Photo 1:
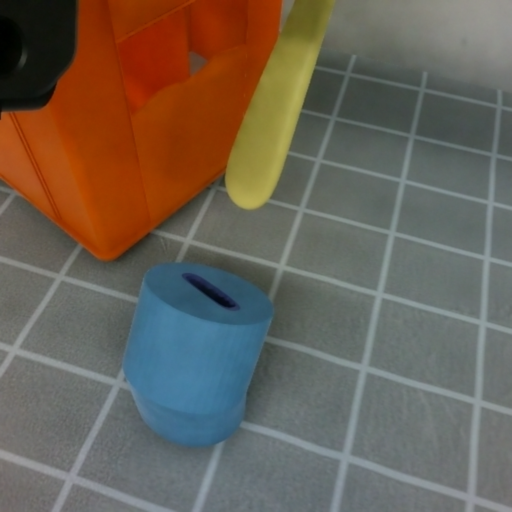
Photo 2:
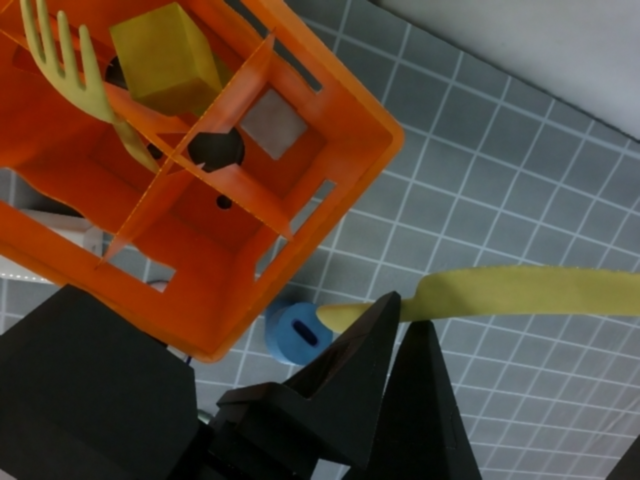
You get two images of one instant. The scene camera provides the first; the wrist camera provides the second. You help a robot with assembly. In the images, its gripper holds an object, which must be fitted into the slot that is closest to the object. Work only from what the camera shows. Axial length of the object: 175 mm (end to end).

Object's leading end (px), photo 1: x=239, y=206
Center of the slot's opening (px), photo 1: x=210, y=290
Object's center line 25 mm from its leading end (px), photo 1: x=264, y=136
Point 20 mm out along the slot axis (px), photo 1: x=226, y=238
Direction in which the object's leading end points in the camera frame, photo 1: [-0.34, 0.88, 0.33]
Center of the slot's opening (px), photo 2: x=305, y=333
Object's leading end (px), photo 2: x=322, y=320
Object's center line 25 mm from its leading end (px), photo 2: x=340, y=317
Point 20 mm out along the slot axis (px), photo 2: x=315, y=331
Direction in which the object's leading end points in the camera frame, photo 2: [-0.44, 0.28, 0.86]
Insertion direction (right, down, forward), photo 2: [-0.39, 0.30, 0.87]
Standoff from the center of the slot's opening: 30 mm
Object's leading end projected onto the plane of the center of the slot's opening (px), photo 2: x=306, y=323
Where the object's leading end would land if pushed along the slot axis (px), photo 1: x=216, y=284

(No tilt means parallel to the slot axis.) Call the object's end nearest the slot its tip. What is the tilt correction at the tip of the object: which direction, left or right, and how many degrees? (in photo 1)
Right, 3°

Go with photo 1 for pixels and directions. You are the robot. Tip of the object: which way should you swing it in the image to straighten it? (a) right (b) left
a

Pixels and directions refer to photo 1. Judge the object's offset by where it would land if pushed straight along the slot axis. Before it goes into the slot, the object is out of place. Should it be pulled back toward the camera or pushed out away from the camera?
Pulled back

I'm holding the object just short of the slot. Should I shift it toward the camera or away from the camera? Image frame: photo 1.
I should shift it toward the camera.
